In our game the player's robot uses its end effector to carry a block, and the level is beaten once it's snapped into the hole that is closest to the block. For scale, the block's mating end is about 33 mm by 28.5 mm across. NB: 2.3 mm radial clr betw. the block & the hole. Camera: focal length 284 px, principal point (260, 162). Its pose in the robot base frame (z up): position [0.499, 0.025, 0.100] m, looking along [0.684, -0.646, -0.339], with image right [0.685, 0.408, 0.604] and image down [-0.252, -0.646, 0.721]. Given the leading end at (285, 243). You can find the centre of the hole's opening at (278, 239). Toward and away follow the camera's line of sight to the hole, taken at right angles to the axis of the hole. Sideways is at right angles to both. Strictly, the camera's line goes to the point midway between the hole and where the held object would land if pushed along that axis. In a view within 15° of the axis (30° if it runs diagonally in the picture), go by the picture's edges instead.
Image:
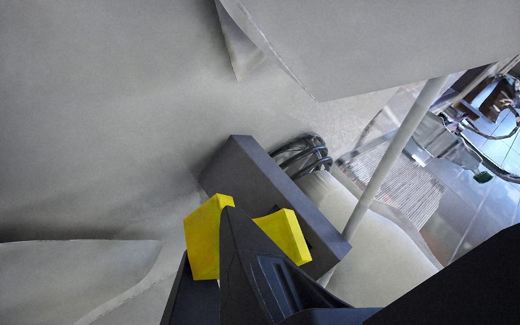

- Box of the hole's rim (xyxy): [248, 202, 312, 275]
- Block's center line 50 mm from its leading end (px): (222, 238)
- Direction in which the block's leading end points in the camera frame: [0.68, 0.25, 0.69]
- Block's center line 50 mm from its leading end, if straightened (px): (235, 275)
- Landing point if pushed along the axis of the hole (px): (295, 237)

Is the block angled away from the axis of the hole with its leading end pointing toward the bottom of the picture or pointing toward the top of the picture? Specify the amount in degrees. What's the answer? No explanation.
Down, 21°

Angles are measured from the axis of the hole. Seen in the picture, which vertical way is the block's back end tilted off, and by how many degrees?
Up, 21°

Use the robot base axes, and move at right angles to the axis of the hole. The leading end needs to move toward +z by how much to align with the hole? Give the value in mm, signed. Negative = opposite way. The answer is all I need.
-6.4

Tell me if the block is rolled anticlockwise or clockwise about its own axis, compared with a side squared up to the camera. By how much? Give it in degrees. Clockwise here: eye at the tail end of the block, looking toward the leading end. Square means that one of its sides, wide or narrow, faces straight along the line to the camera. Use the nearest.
Anticlockwise, 28°

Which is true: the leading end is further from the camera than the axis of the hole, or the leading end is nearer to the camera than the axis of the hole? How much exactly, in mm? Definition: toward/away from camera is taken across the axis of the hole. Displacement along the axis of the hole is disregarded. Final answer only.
Nearer, 12.3 mm

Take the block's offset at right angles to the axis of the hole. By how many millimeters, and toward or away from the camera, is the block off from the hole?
12.3 mm toward the camera.

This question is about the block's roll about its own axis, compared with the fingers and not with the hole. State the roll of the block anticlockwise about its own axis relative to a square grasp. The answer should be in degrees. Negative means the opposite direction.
-10

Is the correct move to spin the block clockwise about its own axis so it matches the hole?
No

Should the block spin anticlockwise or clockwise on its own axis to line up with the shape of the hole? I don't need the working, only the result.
Anticlockwise

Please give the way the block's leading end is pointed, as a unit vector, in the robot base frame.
[0.87, -0.33, 0.35]

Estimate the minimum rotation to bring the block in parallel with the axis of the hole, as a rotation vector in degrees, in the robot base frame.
[6, 20, 4]
